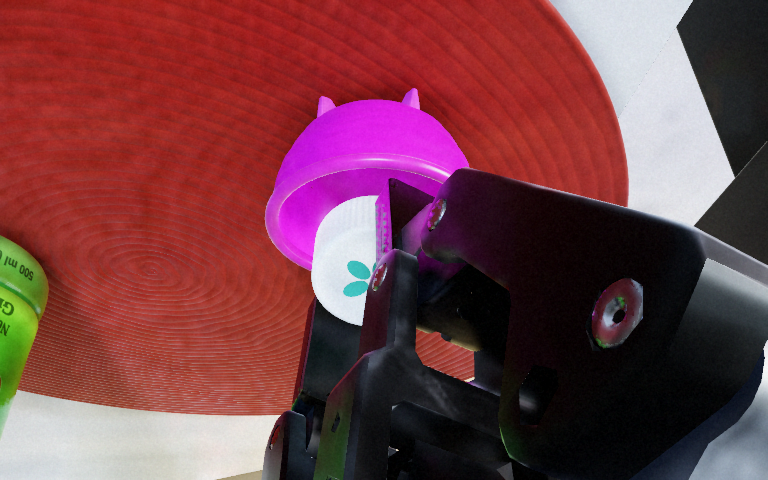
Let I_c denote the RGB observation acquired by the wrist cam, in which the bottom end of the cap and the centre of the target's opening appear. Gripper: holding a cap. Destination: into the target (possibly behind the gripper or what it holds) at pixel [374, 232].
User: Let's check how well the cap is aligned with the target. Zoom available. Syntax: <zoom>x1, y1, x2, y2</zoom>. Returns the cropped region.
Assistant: <zoom>190, 40, 550, 400</zoom>
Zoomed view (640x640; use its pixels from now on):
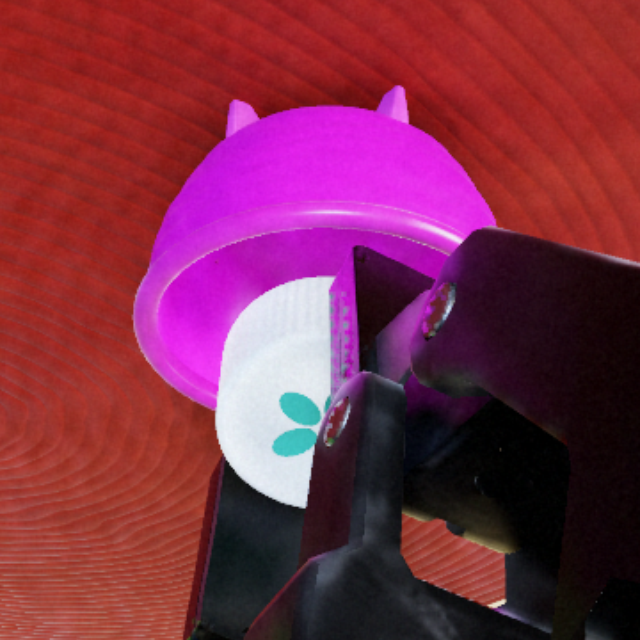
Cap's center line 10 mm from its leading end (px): (325, 403)
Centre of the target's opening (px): (328, 342)
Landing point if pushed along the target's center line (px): (326, 318)
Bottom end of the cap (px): (325, 363)
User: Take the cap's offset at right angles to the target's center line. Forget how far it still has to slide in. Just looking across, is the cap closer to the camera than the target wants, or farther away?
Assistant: closer
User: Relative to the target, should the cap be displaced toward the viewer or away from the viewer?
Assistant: Away from the viewer
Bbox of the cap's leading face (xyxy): [222, 273, 426, 444]
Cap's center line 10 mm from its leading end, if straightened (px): (324, 423)
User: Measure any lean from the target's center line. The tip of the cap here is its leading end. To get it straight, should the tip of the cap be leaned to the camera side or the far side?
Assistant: Lean it 24.0° to the camera side.
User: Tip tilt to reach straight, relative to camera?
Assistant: 24.0° toward the camera.
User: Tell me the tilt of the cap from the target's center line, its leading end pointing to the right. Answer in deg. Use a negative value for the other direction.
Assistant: -0.7
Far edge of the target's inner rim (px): (327, 428)
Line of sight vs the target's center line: 56.1 degrees
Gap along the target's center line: 8.0 mm
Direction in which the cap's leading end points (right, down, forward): [-0.02, -0.54, 0.84]
